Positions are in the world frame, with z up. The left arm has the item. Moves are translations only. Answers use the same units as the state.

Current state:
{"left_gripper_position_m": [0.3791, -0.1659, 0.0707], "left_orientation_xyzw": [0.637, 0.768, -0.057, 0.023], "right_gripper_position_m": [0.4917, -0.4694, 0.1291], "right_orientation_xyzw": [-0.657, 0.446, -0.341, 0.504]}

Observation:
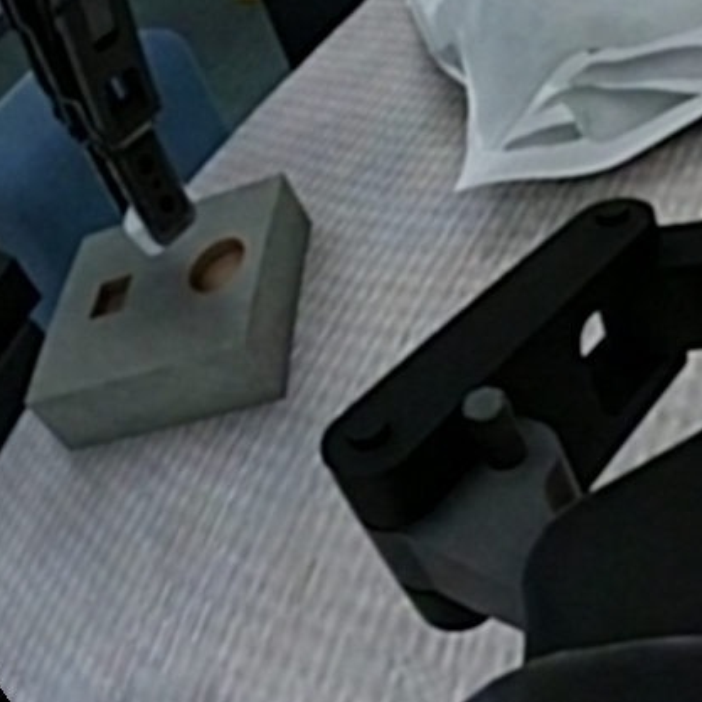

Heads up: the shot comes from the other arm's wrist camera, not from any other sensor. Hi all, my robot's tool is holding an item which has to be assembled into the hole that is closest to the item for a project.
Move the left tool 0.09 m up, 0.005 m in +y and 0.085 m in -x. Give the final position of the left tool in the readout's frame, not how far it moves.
[0.2941, -0.1609, 0.1607]
